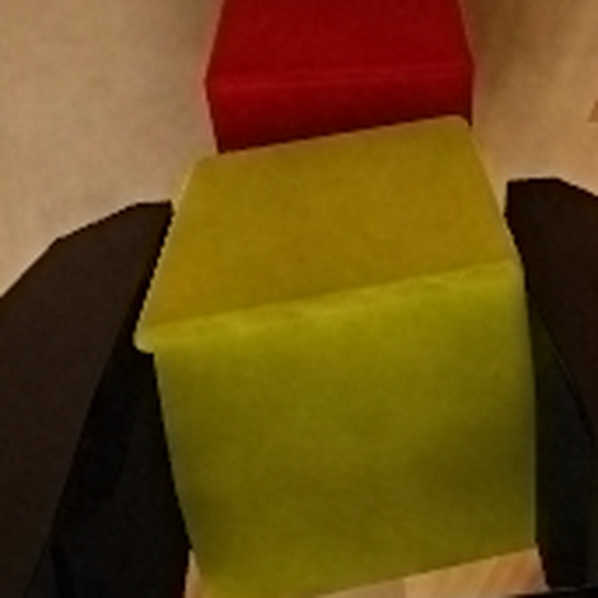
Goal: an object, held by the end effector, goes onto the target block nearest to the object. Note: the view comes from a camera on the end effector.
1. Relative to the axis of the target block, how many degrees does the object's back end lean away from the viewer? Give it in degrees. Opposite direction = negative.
-18
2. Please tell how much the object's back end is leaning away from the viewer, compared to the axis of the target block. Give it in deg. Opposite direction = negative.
-18
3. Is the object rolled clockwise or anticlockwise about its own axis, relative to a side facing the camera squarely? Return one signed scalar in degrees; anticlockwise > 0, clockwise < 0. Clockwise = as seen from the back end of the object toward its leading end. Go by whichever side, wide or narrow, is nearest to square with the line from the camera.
6
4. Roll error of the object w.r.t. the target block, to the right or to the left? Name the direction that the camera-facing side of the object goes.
left
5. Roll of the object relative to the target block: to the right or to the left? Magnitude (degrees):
left, 5°
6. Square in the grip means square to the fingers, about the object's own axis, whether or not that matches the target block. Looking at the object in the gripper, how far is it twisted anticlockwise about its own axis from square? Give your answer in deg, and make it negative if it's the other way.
6
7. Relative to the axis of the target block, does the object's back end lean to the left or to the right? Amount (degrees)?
right, 1°
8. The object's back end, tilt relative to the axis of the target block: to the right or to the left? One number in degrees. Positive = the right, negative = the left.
1
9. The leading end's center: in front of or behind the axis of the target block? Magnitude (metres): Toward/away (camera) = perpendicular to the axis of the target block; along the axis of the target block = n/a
behind, 0.004 m
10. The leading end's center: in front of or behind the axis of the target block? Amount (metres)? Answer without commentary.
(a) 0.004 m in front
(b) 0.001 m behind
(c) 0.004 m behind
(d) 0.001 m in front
c
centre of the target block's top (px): (348, 170)
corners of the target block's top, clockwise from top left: (200, 84), (476, 67), (468, 240), (236, 259)
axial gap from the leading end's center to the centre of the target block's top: 0.008 m
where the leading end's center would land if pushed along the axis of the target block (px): (348, 196)
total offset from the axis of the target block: 0.004 m
